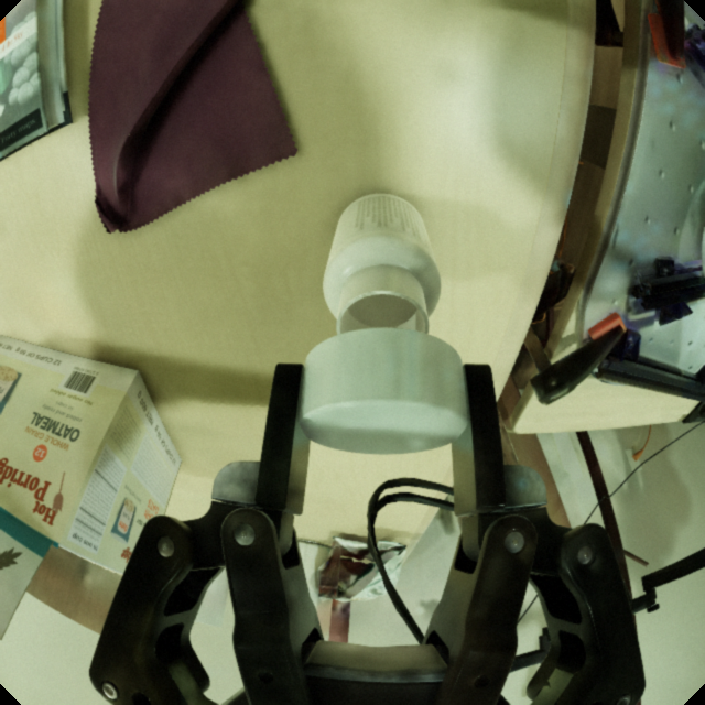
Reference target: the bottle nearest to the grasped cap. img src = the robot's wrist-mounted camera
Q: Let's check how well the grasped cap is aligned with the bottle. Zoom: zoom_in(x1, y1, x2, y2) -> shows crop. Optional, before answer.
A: zoom_in(190, 170, 540, 520)
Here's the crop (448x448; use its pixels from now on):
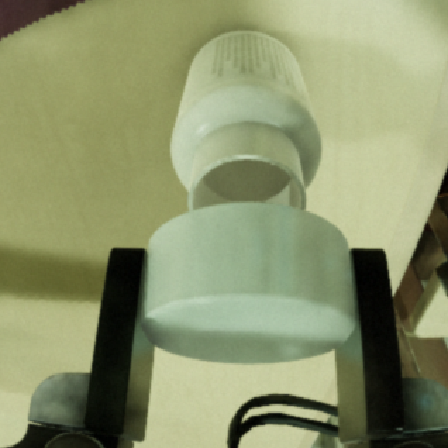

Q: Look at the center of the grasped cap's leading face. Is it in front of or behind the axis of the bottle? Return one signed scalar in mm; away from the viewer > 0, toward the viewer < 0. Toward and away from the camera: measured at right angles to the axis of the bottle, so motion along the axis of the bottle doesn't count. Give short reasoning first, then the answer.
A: Leading end at (248, 259), bottle at (247, 205)
Gap along the axis ≈ 29.2 mm
Pushed straight on, it lands at (247, 180)
Its miss has a component of 24.9 px toward the viewer
Scale that way ≈ 2.83 px/mm
Offset = 24.9 / 2.83 = 8.8 mm
Answer: -8.8

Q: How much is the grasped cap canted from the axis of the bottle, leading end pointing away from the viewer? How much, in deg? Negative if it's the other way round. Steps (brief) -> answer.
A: If it were straight, the grasped cap would be seen about 47° from end-on
It's seen about 62° from end-on
Its tail end leans 62 - 47 = 15° away from the viewer, so its leading end points toward the viewer
Answer: -15
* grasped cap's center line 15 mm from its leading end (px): (247, 324)
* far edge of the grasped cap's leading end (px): (248, 298)
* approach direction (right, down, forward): [0.06, -0.69, 0.72]
